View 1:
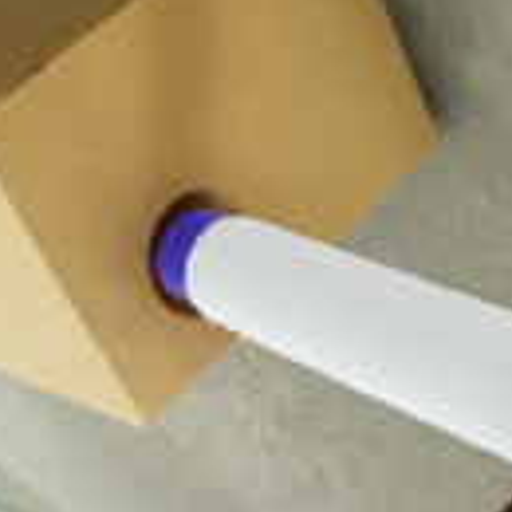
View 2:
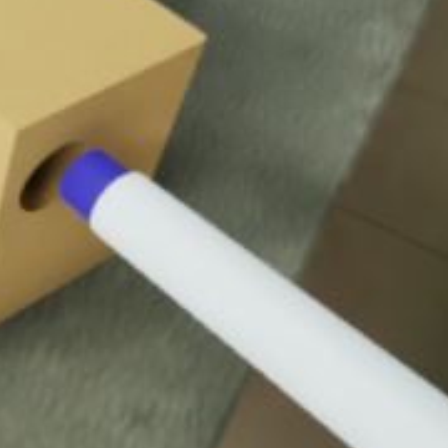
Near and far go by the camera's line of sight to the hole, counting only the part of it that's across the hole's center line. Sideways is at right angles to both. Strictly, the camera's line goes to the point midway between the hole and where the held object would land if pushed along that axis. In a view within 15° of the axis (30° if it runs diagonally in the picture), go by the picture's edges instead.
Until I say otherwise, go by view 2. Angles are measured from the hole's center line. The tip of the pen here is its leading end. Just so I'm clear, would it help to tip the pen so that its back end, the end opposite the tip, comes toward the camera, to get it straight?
No
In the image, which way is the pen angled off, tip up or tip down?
Tip down
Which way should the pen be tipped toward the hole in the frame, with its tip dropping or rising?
rising
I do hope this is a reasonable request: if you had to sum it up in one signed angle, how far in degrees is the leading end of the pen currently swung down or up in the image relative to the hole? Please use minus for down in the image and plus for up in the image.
-4°
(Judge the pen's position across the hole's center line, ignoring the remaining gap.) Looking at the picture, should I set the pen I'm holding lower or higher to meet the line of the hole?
lower
